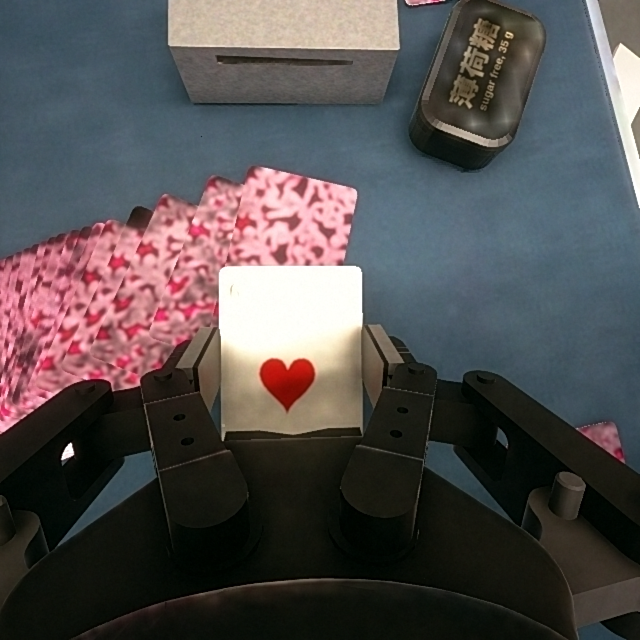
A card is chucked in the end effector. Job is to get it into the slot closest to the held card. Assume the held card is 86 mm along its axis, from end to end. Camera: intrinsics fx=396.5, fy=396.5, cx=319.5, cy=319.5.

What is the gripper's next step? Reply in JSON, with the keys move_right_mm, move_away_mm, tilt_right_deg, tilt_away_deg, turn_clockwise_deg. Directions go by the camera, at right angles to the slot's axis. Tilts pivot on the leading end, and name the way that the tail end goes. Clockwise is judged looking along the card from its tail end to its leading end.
{"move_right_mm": -0.2, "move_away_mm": 10.3, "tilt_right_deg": 1, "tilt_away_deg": -8, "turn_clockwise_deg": 0}
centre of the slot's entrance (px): (285, 62)
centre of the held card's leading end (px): (291, 266)
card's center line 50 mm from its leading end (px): (292, 391)
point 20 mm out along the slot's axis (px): (286, 104)
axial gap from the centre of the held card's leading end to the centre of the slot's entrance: 95.7 mm
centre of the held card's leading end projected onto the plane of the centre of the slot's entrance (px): (285, 43)
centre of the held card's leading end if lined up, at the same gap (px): (290, 272)
